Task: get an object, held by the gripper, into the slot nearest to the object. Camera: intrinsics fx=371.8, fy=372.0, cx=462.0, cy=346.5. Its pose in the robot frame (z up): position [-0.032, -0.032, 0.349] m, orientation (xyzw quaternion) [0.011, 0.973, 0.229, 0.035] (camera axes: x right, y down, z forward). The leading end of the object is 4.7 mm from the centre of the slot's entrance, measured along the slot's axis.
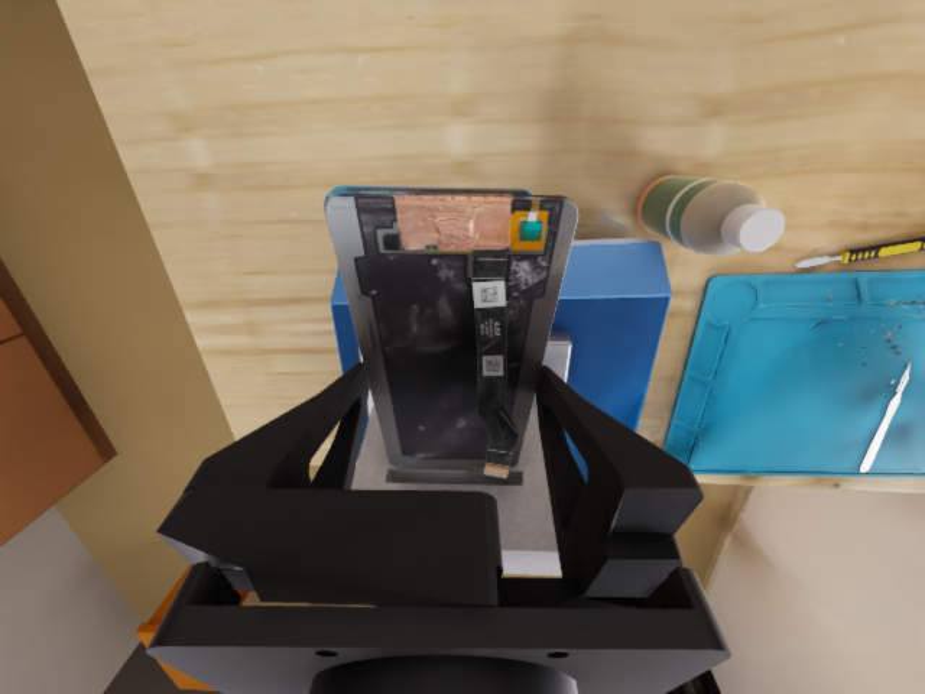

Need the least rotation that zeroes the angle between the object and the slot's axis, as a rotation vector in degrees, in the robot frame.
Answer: [0, 1, 4]
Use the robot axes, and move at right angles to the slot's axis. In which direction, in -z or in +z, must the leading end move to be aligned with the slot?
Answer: +z
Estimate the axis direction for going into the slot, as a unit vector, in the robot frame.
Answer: [0.00, 0.95, -0.31]
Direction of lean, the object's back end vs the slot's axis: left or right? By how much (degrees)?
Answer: right, 4°
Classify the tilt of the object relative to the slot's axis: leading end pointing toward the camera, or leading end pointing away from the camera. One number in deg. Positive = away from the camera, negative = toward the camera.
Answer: 1
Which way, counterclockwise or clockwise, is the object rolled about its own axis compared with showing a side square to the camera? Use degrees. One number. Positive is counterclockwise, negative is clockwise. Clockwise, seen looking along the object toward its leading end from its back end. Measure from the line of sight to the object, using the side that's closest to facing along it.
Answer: -1
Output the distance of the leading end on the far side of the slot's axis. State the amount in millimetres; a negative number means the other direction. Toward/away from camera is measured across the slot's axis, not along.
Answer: 4.7
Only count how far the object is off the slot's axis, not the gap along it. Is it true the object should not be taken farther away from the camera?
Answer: Yes
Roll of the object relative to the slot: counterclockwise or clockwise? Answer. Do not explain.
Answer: counterclockwise
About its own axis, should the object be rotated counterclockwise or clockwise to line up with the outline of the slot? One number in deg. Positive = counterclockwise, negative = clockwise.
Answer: -2
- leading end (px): [452, 465]
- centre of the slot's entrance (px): [453, 477]
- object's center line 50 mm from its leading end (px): [453, 415]
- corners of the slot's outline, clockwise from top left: [387, 469], [522, 471], [523, 485], [384, 482]
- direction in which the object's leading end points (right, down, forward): [-0.02, 0.71, 0.70]
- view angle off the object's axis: 28°
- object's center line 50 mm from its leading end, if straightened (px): [445, 415]
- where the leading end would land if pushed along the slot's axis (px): [453, 469]
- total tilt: 4°
